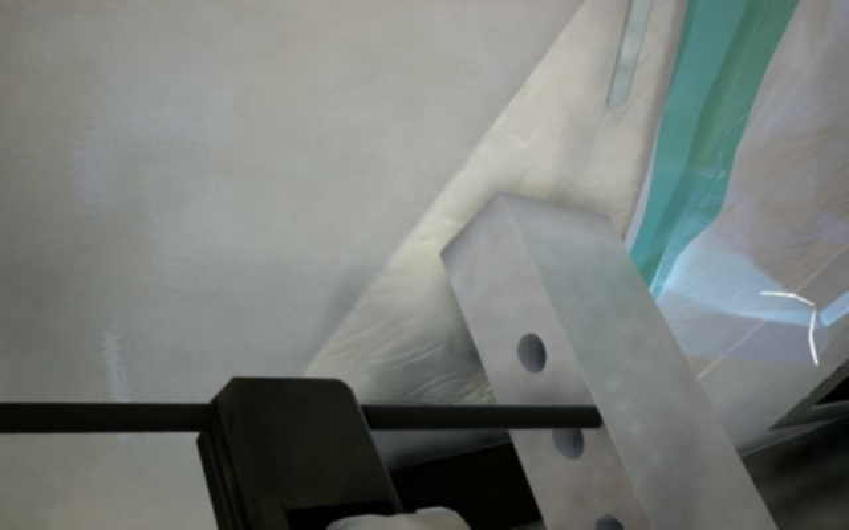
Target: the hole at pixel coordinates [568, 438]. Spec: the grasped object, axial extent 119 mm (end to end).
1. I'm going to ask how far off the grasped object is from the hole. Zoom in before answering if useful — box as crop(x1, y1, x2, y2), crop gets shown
crop(450, 300, 680, 530)
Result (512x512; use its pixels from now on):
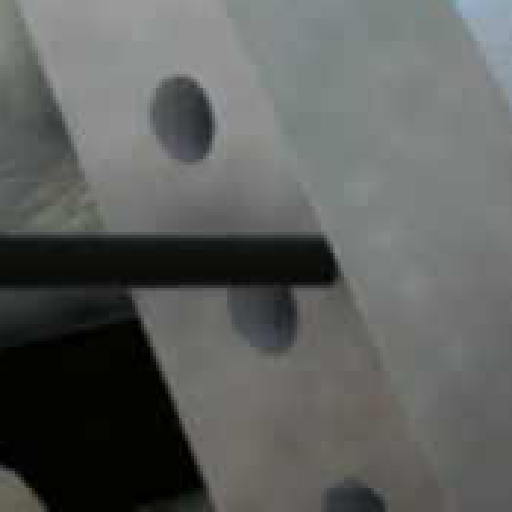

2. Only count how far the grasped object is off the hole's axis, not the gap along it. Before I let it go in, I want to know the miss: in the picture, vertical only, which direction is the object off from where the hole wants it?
Up

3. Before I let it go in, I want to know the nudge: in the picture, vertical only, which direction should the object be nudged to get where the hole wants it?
Down

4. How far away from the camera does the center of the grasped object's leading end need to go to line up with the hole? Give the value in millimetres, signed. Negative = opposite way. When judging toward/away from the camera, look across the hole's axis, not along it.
7.2

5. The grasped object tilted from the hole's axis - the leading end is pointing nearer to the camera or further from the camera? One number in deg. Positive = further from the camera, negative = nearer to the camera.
1
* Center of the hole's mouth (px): (262, 308)
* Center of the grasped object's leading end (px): (318, 261)
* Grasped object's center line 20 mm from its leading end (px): (166, 262)
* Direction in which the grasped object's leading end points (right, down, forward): [0.77, 0.12, 0.63]
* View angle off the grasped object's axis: 39°
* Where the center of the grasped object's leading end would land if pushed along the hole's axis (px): (320, 261)
